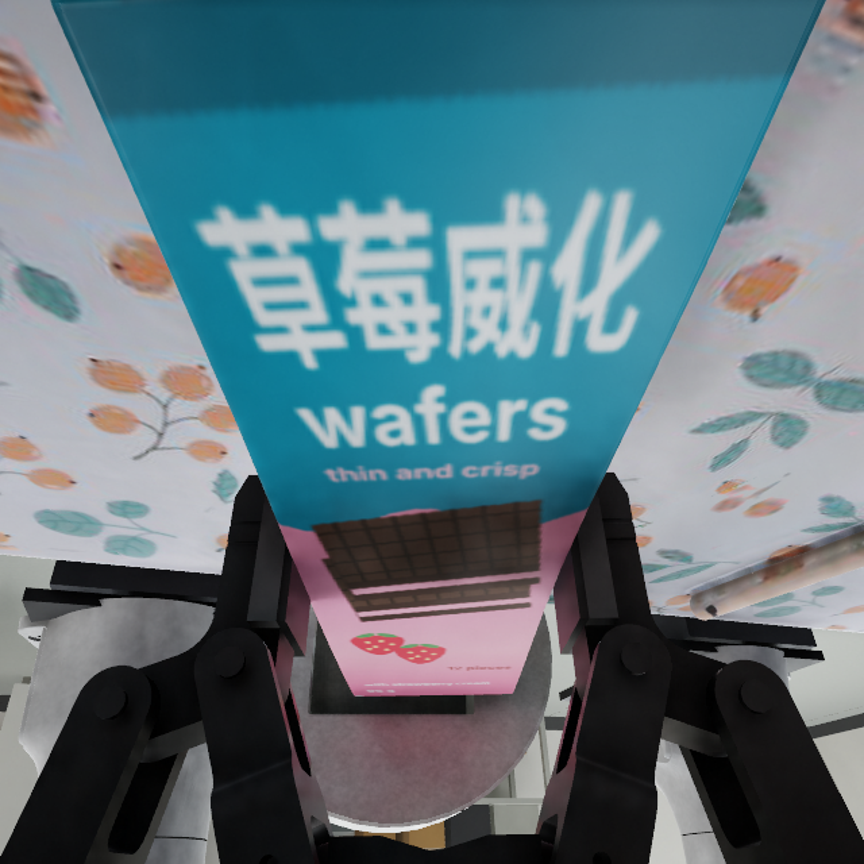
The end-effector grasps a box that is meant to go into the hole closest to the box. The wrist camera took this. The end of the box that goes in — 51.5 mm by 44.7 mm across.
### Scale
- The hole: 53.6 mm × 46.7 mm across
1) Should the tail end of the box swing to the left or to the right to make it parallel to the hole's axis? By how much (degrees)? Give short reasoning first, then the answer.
Leading end at [433, 626]
50 mm back along its center line: [433, 572]
If it were straight, that would be at [455, 570]
The difference has a component of 21.1 px to the left
At about 3.64 px/mm, that's 21.1 / 3.64 = 5.8 mm
Its tail end leans asin(5.8 / 50) = 7° that way, so its leading end points to the right
Answer: right, 7°
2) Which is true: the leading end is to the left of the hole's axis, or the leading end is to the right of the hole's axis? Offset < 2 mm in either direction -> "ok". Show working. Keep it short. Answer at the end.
Leading end at [433, 626], hole at [393, 641]
Gap along the axis ≈ 4.6 mm
Pushed straight in, it lands at [431, 631]
Its miss has a component of 33.0 px to the right
Scale that way ≈ 2.96 px/mm
Offset = 33.0 / 2.96 = 11.1 mm
Answer: right
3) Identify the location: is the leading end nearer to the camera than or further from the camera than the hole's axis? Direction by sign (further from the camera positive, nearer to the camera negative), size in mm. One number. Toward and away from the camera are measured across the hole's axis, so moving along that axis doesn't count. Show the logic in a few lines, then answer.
Leading end at [433, 626], hole at [393, 641]
Gap along the axis ≈ 4.6 mm
Pushed straight in, it lands at [431, 631]
Its miss has a component of 22.1 px further from the camera
Scale that way ≈ 2.92 px/mm
Offset = 22.1 / 2.92 = 7.6 mm
Answer: 7.6
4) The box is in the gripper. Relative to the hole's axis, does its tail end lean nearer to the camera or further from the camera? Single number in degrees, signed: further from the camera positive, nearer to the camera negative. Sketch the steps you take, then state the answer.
Leading end at [433, 626]
50 mm back along its center line: [433, 572]
If it were straight, that would be at [455, 570]
The difference has a component of 8.7 px nearer to the camera
At about 3.39 px/mm, that's 8.7 / 3.39 = 2.6 mm
Its tail end leans asin(2.6 / 50) = 3° that way, so its leading end points further from the camera
Answer: -3
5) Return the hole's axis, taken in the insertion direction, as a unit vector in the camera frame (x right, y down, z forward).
[-0.12, 0.55, 0.83]
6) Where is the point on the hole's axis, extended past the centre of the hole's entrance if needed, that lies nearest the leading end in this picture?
[395, 637]
